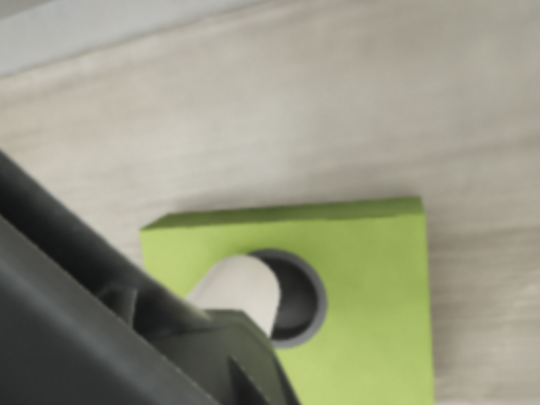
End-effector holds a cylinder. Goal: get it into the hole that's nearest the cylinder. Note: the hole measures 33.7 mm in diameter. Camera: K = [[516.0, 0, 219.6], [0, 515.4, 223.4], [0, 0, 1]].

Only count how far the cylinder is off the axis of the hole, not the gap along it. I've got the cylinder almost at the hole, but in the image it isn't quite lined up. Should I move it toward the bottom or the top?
bottom

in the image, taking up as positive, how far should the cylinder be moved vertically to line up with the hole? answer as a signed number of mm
-3 mm

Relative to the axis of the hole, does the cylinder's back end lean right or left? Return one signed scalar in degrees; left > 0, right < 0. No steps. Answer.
-7

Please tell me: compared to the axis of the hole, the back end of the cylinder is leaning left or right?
right

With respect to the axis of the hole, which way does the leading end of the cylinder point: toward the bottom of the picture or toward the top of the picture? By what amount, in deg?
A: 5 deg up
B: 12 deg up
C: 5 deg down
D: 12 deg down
C

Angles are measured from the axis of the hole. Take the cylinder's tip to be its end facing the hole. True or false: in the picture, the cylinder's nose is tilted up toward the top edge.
False

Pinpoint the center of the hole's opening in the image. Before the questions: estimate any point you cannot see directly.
(273, 299)

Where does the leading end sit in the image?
(241, 292)

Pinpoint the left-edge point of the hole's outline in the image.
(230, 294)

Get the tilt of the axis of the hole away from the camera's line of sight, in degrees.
25

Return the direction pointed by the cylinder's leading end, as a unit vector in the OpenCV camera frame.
[0.19, -0.16, 0.97]

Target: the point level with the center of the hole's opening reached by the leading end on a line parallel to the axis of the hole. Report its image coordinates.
(243, 289)
